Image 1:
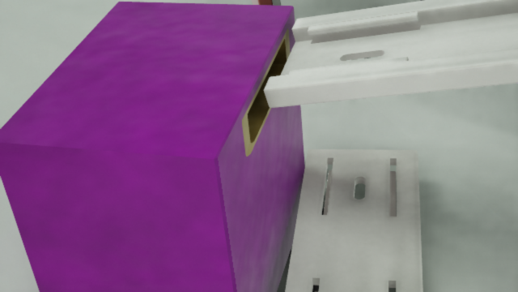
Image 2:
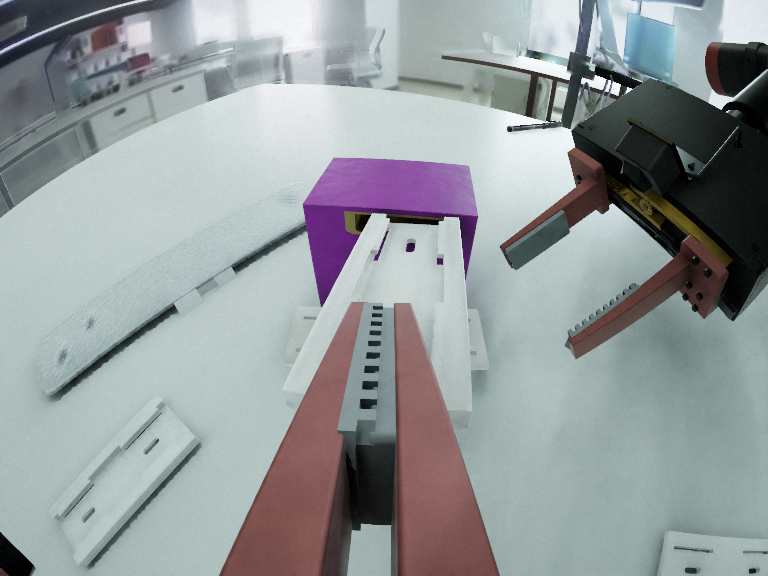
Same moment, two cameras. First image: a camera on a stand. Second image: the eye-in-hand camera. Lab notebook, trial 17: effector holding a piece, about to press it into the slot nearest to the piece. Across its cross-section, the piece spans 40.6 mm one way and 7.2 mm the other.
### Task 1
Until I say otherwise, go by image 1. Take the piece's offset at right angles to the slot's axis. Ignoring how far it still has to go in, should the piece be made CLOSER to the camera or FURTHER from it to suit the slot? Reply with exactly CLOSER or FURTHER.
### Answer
CLOSER

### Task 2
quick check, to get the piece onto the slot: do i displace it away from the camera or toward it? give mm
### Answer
toward the camera, 3.5 mm

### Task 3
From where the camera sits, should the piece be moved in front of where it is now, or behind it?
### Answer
in front

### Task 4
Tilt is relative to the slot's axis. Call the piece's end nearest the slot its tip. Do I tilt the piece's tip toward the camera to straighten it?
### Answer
Yes.

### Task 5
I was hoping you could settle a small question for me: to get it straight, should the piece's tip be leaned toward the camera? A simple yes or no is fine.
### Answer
Yes

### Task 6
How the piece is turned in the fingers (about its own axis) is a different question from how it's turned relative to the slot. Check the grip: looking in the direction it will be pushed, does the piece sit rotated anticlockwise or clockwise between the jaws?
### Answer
It sits rotated anticlockwise between the jaws.

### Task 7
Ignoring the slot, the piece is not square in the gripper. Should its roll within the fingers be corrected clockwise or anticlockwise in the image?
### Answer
Clockwise

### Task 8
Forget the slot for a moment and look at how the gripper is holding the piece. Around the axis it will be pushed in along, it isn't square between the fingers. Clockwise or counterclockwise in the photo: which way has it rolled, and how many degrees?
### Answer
counterclockwise, 2 degrees

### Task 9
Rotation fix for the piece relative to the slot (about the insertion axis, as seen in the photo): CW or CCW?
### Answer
CW

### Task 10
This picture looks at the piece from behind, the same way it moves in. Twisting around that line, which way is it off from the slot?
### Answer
Counterclockwise.

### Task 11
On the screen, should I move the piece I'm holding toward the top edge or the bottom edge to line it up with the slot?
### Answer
bottom

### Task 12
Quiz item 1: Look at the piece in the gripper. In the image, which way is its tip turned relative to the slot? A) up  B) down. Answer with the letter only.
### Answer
B

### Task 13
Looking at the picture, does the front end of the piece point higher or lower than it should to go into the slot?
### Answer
lower

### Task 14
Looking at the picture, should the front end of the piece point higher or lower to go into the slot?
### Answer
higher
